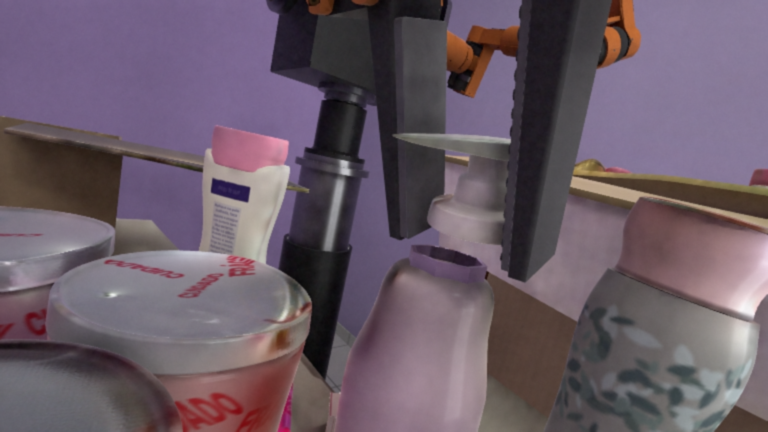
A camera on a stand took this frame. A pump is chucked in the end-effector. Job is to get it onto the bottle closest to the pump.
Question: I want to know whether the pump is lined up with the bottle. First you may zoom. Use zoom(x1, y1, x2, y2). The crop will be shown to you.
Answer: zoom(390, 130, 630, 370)
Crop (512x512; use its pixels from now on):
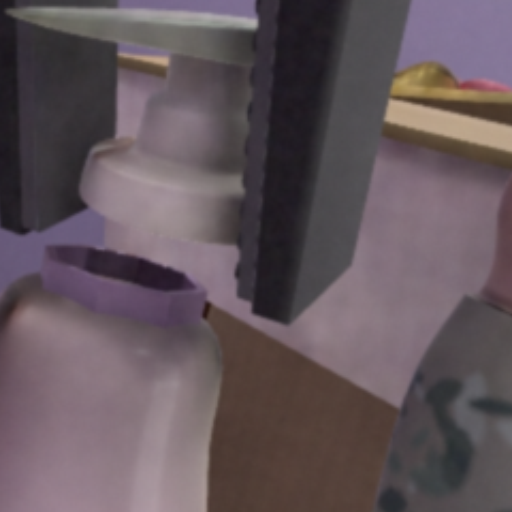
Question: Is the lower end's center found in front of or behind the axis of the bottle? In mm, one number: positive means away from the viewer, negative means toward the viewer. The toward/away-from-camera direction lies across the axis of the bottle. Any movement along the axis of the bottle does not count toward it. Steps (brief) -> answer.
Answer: Lower end at (182, 209), bottle at (124, 266)
Gap along the axis ≈ 11.6 mm
Pushed straight on, it lands at (163, 283)
Its miss has a component of 6.8 px toward the viewer
Scale that way ≈ 1.36 px/mm
Offset = 6.8 / 1.36 = 5.0 mm
Answer: -5.0
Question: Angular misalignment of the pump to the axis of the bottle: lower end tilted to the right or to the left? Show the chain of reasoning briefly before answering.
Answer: Lower end at (182, 209)
20 mm back along its center line: (205, 75)
If it were straight, that would be at (216, 76)
The difference has a component of 11.4 px to the left
At about 7.22 px/mm, that's 11.4 / 7.22 = 1.6 mm
Its rear end leans asin(1.6 / 20) = 5° that way, so its lower end points to the right
Answer: Right
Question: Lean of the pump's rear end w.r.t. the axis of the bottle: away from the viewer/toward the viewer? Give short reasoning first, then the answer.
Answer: If it were straight, the pump would be seen about 83° from end-on
It's seen about 73° from end-on
Its rear end leans 83 - 73 = 10° toward the viewer, so its lower end points away from the viewer
Answer: Toward
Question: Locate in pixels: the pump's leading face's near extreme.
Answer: (178, 245)
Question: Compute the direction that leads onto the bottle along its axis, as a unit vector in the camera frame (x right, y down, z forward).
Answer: [-0.21, 0.97, 0.14]
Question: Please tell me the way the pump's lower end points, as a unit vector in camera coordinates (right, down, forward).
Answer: [-0.09, 0.95, 0.29]
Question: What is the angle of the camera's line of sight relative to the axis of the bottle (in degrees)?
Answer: 78
